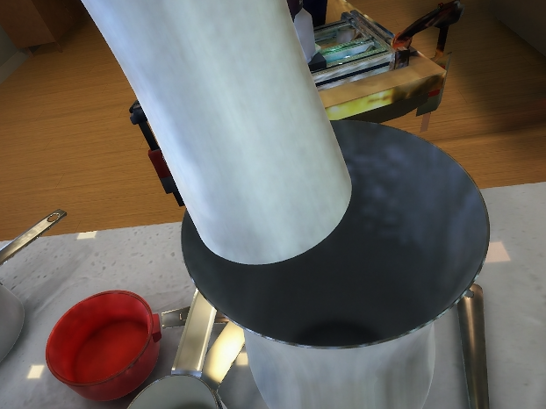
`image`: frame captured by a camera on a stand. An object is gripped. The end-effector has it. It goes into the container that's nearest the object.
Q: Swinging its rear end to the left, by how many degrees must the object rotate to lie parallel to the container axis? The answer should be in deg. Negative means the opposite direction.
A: -7
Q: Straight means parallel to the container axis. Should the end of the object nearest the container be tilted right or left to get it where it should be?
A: left
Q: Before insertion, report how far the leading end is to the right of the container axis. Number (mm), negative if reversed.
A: -12.9
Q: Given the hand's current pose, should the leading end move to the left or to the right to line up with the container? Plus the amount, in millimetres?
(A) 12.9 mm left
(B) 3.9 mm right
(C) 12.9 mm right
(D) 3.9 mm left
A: C
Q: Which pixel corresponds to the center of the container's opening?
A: [321, 204]
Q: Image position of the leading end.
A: [272, 201]
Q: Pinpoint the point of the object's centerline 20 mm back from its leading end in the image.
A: [248, 143]
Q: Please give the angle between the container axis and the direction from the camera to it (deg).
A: 43°
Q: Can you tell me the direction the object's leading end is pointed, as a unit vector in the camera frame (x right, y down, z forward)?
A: [0.29, 0.64, 0.71]
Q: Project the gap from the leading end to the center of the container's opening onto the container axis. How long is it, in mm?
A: 3.8 mm
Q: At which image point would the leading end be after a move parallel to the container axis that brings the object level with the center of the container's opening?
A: [275, 210]
